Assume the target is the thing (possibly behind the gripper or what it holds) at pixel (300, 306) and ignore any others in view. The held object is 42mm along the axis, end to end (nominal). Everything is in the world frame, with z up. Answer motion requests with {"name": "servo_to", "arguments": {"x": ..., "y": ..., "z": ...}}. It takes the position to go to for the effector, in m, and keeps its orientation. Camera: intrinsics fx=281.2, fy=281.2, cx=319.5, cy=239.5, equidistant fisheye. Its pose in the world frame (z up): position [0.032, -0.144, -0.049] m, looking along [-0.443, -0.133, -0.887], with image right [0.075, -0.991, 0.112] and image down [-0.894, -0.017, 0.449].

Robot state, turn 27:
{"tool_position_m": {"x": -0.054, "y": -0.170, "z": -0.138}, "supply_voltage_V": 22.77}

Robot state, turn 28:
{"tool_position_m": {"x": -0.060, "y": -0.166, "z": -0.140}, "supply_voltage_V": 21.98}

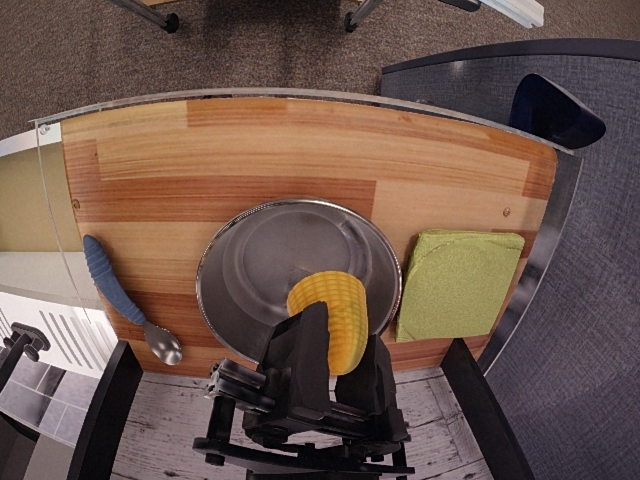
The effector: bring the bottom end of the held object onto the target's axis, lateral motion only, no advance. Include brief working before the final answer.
Now at {"x": -0.060, "y": -0.166, "z": -0.140}
Move by {"x": -0.008, "y": 0.013, "z": 0.000}
x: -0.060 - 0.008 = -0.068
y: -0.166 + 0.013 = -0.153
z: -0.140 + 0.000 = -0.140
So: {"name": "servo_to", "arguments": {"x": -0.068, "y": -0.153, "z": -0.140}}

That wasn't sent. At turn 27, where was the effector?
{"x": -0.054, "y": -0.170, "z": -0.138}
